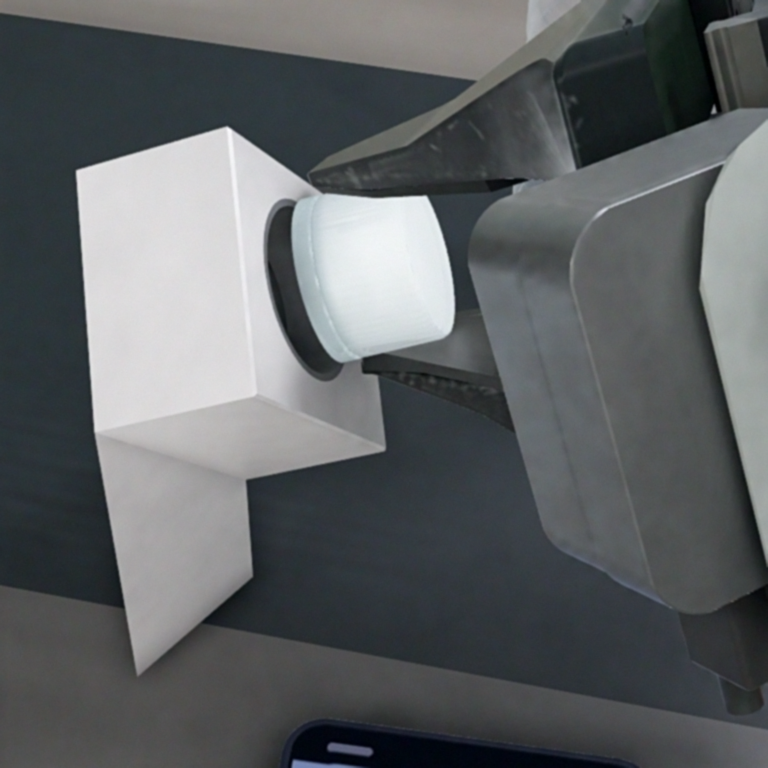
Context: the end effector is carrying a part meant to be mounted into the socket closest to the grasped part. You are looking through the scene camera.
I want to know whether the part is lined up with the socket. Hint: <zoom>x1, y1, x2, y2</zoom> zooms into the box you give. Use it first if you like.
<zoom>190, 90, 490, 390</zoom>
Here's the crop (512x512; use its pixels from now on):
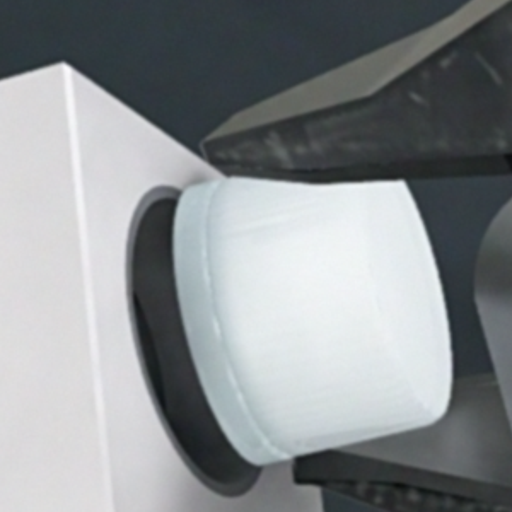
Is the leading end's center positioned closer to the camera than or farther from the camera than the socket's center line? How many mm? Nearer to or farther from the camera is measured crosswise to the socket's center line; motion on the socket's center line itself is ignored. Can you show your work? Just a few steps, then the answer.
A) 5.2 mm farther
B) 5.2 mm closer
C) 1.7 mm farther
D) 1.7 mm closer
Leading end at [229, 325], socket at [201, 341]
Gap along the axis ≈ 3.0 mm
Pushed straight in, it lands at [204, 331]
Its miss has a component of 5.8 px farther from the camera
Scale that way ≈ 3.45 px/mm
Offset = 5.8 / 3.45 = 1.7 mm
So: C
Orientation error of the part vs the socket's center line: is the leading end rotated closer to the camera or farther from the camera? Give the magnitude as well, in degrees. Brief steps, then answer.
If it were straight, the part would be seen about 68° from end-on
It's seen about 73° from end-on
Its back end leans 73 - 68 = 5° farther from the camera, so its leading end points closer to the camera
So: Closer, 5°
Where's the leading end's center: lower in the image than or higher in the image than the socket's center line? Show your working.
Leading end at [229, 325], socket at [201, 341]
Gap along the axis ≈ 3.0 mm
Pushed straight in, it lands at [204, 331]
Its miss has a component of 8.5 px up in the image
Scale that way ≈ 9.11 px/mm
Offset = 8.5 / 9.11 = 0.9 mm
So: Higher
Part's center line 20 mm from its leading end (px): [401, 283]
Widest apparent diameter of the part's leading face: 287 px
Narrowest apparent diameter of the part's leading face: 85 px
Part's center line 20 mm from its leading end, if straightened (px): [397, 283]
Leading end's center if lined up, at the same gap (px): [226, 335]
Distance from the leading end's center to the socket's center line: 1.9 mm
